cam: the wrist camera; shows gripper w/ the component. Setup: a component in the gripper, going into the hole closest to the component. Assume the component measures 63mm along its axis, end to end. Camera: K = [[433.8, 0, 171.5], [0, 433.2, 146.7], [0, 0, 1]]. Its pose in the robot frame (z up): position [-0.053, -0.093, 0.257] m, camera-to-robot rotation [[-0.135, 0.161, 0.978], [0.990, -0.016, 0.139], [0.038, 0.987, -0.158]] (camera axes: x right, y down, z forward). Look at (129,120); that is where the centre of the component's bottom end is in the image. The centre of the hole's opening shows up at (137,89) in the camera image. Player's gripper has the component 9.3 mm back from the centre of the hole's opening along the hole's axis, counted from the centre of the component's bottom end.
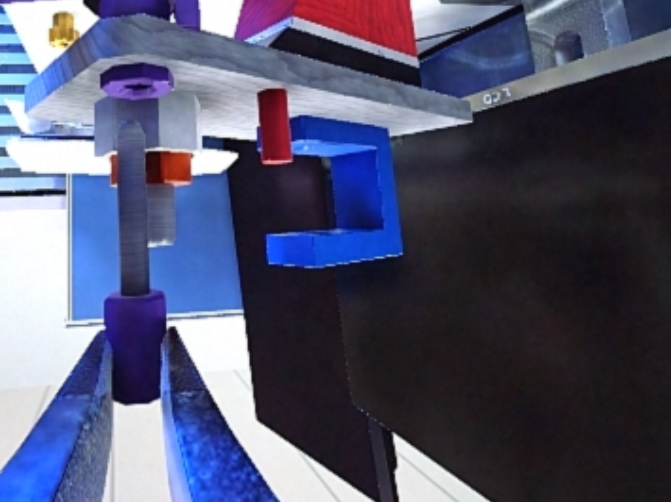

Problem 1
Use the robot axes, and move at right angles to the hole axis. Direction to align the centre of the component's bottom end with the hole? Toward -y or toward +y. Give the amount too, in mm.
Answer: +y, 2.5 mm
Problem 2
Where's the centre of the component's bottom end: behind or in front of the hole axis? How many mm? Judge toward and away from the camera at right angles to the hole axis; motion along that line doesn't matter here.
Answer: in front, 4.6 mm
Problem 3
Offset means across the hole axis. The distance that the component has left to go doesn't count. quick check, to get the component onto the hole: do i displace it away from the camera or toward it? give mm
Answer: away from the camera, 4.6 mm
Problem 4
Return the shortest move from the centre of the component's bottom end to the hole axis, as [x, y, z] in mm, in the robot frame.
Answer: [4.4, 2.5, 0.0]
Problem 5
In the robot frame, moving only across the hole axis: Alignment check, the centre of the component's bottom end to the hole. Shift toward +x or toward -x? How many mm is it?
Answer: +x, 4.4 mm
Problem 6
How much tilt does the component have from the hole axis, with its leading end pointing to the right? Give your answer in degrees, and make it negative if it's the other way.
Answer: -1
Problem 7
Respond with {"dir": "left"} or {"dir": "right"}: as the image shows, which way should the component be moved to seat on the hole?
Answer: {"dir": "right"}
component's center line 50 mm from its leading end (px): (136,332)
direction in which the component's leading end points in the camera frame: [-0.05, -0.99, 0.15]
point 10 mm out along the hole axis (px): (138,127)
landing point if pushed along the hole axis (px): (128,84)
